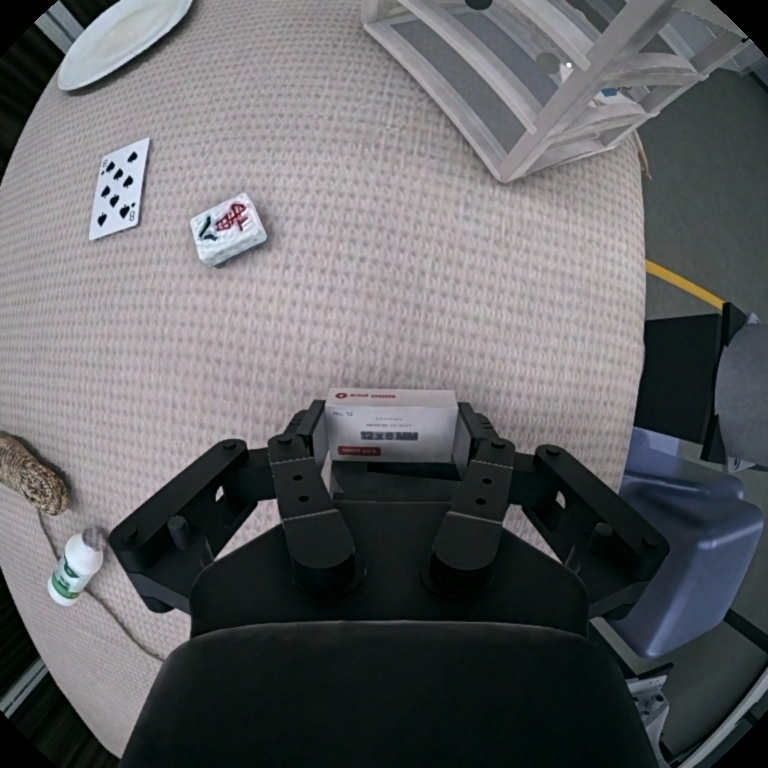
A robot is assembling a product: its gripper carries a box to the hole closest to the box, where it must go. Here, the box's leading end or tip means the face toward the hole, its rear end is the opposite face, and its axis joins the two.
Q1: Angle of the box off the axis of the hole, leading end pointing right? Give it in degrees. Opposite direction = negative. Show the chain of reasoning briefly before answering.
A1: Leading end at [390, 452]
20 mm back along its center line: [391, 416]
If it were straight, that would be at [397, 413]
The difference has a component of 4.9 px left
At about 2.25 px/mm, that's 4.9 / 2.25 = 2.2 mm
Its rear end leans asin(2.2 / 20) = 6° that way, so its leading end points right
Final answer: 6
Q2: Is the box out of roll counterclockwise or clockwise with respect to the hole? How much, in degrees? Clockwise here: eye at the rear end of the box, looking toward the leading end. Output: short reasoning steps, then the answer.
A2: Across its leading end, its midline runs from [332, 450] to [448, 452]
Matched to the hole, that would run from [331, 451] to [448, 451]
So it's rolled about 1° clockwise
Final answer: 1° clockwise
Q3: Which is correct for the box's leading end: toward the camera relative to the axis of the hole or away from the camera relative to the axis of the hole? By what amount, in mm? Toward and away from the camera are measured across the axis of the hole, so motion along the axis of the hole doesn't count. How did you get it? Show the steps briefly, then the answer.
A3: Leading end at [390, 452], hole at [424, 469]
Gap along the axis ≈ 8.1 mm
Pushed straight in, it lands at [387, 466]
Its miss has a component of 5.0 px toward the camera
Scale that way ≈ 1.05 px/mm
Offset = 5.0 / 1.05 = 4.8 mm
Final answer: 4.8 mm toward
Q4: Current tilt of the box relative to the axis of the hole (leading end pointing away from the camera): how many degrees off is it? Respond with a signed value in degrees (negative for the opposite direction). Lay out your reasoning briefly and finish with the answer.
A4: Leading end at [390, 452]
20 mm back along its center line: [391, 416]
If it were straight, that would be at [397, 413]
The difference has a component of 3.5 px toward the camera
At about 0.88 px/mm, that's 3.5 / 0.88 = 4.0 mm
Its rear end leans asin(4.0 / 20) = 12° that way, so its leading end points away from the camera
Final answer: 12
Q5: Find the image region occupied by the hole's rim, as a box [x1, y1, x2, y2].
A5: [367, 454, 482, 482]
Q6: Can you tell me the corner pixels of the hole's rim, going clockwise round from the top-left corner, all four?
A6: [367, 454], [474, 465], [482, 482], [367, 471]
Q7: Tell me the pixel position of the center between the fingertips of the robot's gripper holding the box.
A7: [391, 423]
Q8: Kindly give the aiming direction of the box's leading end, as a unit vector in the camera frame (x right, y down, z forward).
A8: [-0.01, 0.88, 0.47]
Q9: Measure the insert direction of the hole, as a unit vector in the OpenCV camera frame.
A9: [-0.15, 0.94, 0.31]
